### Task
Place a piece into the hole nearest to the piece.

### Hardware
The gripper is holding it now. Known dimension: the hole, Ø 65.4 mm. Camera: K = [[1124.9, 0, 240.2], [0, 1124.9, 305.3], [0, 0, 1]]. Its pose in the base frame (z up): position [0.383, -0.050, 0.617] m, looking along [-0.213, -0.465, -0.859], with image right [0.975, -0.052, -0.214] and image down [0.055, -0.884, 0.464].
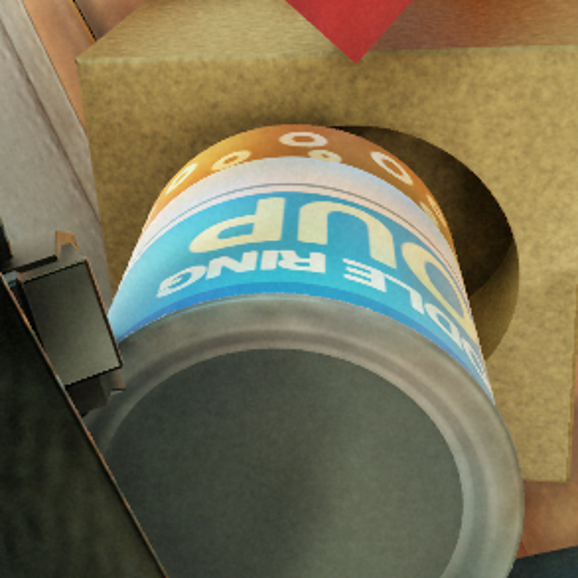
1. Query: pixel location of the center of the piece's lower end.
(295, 278)

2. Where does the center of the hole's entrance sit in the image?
(357, 276)

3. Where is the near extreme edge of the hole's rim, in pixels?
(407, 133)

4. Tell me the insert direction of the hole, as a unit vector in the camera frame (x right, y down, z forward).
[0.21, -0.46, 0.86]

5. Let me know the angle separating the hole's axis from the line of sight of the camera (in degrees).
27.3°

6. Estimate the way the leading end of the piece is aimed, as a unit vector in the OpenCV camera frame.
[0.07, -0.42, 0.90]

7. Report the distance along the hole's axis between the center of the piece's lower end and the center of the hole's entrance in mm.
10 mm

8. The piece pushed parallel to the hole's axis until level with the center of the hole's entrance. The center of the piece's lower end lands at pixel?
(303, 256)

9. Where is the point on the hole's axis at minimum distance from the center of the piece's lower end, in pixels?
(351, 298)

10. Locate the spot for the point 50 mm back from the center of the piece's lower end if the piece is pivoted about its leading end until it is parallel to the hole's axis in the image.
(242, 414)

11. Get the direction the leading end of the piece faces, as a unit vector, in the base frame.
[-0.15, -0.05, -0.99]

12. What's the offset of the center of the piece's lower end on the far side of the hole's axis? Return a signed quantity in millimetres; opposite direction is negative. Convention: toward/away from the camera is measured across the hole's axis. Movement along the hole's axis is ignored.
0

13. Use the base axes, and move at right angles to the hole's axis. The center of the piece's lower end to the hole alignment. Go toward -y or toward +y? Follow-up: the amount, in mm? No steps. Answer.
-y, 4 mm

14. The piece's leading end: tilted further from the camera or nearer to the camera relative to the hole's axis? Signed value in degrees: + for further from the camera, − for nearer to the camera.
+5.2

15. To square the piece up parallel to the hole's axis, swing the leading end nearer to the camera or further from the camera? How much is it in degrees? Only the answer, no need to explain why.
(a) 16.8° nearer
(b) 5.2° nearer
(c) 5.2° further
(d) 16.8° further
b

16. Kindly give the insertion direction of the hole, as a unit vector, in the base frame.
[0.00, 0.00, -1.00]
